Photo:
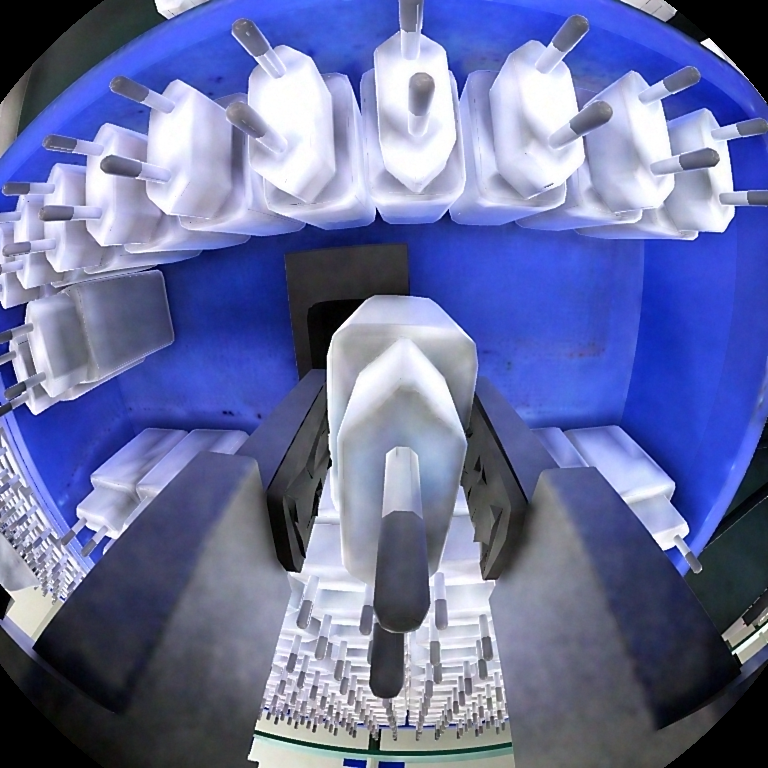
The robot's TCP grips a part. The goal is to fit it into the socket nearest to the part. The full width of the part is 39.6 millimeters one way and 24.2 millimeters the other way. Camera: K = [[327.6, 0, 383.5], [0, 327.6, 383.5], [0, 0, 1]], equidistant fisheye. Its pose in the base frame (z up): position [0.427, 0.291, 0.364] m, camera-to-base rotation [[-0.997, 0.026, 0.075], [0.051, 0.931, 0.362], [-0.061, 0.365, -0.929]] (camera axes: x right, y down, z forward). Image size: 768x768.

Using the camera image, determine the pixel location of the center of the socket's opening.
(347, 359)
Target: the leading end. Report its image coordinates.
(398, 356)
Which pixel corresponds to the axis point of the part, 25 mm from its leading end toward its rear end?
(398, 382)
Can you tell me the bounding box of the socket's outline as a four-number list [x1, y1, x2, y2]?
[305, 297, 387, 414]
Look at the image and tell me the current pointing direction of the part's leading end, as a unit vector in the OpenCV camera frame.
[0.04, -0.35, 0.94]
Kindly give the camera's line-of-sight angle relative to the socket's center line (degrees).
20
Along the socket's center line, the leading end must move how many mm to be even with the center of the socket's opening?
0.8 mm
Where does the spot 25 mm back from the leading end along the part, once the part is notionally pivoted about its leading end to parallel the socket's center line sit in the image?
(396, 384)
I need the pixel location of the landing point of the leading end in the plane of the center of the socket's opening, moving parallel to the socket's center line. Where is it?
(398, 355)
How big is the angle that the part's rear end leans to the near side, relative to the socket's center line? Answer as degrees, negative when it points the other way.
1
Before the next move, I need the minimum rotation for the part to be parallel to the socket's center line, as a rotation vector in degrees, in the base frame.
[-1, 1, 0]
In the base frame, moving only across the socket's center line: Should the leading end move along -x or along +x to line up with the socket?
+x
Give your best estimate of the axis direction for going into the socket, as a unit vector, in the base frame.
[0.00, 0.00, -1.00]
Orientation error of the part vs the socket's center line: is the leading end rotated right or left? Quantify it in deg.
1° left
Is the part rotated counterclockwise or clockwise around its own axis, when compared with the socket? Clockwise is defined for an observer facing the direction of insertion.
Clockwise
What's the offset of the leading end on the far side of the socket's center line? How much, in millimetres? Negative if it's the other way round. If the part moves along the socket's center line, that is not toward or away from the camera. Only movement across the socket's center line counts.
-6.9
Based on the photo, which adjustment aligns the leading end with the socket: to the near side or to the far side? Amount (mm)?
6.9 mm to the far side
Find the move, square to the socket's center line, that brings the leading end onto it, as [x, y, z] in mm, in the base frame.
[17.1, 0.9, 0.0]
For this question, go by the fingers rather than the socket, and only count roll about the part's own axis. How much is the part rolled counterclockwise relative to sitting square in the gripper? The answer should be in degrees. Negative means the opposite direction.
-1
